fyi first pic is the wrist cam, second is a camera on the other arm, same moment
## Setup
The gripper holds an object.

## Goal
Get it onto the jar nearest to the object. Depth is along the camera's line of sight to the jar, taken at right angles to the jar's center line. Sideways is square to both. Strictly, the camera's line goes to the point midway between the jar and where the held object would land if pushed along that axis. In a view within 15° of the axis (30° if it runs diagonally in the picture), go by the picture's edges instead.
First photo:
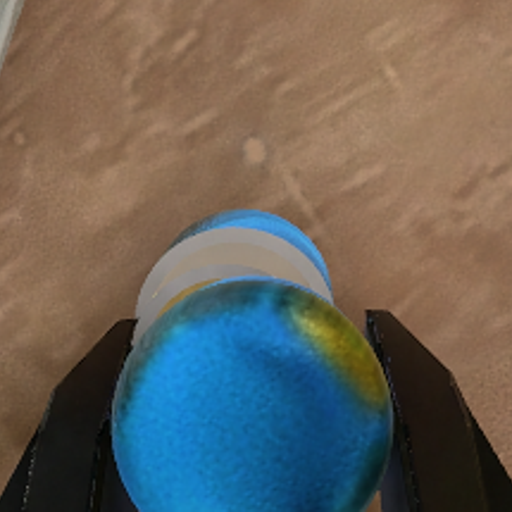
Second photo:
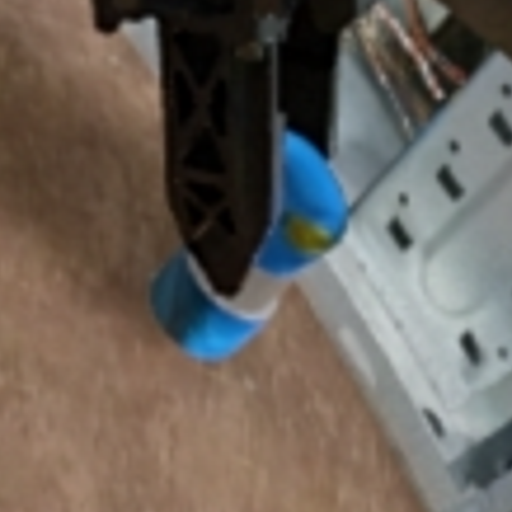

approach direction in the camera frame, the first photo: [0.04, -0.10, 0.99]

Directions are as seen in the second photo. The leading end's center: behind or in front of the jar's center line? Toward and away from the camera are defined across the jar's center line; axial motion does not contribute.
in front

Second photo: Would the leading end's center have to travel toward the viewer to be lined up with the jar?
no
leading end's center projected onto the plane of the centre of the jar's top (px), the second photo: x=251, y=229

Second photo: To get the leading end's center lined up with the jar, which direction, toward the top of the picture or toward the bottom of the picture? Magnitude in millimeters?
4.3 mm down

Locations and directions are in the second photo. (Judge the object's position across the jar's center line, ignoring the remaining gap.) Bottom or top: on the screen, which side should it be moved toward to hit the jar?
bottom
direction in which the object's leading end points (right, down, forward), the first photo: [0.01, 0.07, 1.00]
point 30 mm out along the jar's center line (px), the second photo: x=333, y=163
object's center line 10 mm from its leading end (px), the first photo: x=253, y=412
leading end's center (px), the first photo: x=254, y=399
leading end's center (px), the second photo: x=259, y=220
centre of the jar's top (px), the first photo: x=227, y=359
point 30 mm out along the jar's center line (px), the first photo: x=206, y=442

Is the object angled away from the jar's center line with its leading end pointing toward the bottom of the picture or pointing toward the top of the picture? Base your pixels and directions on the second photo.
up
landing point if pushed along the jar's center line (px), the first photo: x=255, y=389
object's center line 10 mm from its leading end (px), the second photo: x=284, y=202
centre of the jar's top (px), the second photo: x=267, y=235
